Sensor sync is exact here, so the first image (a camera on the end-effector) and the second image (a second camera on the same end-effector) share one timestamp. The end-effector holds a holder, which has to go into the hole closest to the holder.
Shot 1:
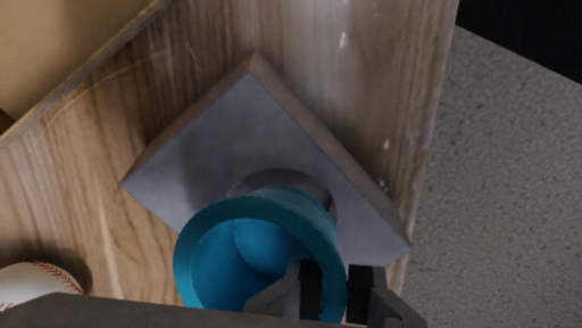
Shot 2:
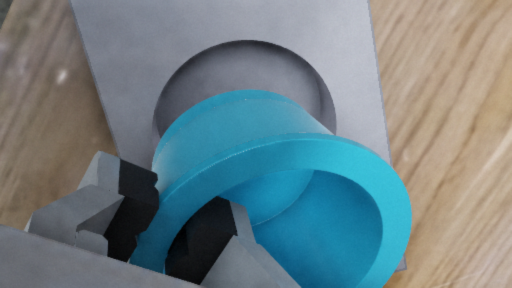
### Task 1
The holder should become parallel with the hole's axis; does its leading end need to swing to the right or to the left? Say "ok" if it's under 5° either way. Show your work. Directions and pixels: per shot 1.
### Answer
Leading end at (282, 236)
30 mm back along its center line: (264, 267)
If it were straight, that would be at (282, 278)
The difference has a component of 17.7 px to the left
At about 2.28 px/mm, that's 17.7 / 2.28 = 7.8 mm
Its tail end leans asin(7.8 / 30) = 15° that way, so its leading end points to the right
So: Left
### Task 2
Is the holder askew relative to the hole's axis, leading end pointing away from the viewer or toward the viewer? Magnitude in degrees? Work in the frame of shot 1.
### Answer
Away, 9°
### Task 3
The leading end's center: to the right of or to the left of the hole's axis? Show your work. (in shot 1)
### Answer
Leading end at (282, 236), hole at (278, 219)
Gap along the axis ≈ 21.8 mm
Pushed straight in, it lands at (283, 211)
Its miss has a component of 4.1 px to the right
Scale that way ≈ 1.81 px/mm
Offset = 4.1 / 1.81 = 2.3 mm
So: Right
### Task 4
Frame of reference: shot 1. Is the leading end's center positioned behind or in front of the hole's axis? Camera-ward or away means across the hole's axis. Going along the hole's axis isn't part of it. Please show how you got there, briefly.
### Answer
Shot 1: leading end at (282, 236), hole at (278, 219)
Shot 2: leading end at (238, 165), hole at (245, 132)
Let g be the gap along the axis, d the offset away from shot 1's camera, and s the offset to the right in shot 1
s ≈ 2.3 mm
In shot 1 it looks 8.3 mm out along the axis: 0.58 g + 0.82 d - 0.01 s = 8.3
In shot 2 it looks 8.9 mm out along the axis: 0.33 g - 0.64 d - 0.69 s = 8.9
Solving: g = 21.7 mm, d = -5.2 mm
So: In front
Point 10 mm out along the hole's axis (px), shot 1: (278, 230)
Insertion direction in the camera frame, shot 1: [-0.01, -0.47, 0.89]
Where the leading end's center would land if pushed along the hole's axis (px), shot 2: (232, 142)
